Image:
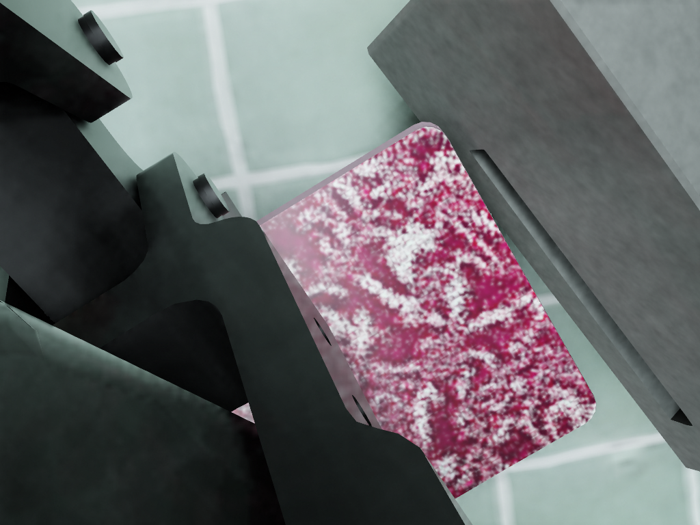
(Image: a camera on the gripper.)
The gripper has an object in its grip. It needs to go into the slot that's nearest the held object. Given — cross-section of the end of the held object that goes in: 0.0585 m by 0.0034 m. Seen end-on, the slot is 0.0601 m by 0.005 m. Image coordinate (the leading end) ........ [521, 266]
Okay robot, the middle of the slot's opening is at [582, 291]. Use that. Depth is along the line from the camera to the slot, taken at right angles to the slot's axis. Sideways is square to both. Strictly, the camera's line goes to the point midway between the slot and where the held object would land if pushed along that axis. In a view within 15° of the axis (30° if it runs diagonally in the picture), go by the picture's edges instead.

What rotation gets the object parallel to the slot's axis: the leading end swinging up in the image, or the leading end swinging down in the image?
up
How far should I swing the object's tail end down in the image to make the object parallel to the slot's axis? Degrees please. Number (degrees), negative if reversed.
13
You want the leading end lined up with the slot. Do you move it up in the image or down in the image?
down
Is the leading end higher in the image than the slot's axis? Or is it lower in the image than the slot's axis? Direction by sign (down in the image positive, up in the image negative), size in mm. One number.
-9.8
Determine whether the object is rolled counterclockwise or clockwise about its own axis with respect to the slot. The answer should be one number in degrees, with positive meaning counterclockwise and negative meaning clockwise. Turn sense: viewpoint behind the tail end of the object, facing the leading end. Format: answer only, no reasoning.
-2
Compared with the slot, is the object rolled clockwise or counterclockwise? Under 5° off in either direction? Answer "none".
none
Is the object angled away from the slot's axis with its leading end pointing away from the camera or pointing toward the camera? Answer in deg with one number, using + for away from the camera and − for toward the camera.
-13
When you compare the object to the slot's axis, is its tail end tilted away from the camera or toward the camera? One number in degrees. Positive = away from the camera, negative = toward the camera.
13
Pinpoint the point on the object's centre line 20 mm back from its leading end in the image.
[418, 329]
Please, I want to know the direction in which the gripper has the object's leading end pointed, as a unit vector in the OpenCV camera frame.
[0.85, -0.52, 0.00]
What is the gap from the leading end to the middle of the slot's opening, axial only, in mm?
4.9 mm
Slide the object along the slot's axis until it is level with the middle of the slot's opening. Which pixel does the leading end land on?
[540, 247]
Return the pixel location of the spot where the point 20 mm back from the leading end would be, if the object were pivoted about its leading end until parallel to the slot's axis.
[438, 347]
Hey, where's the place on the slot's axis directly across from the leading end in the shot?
[563, 310]
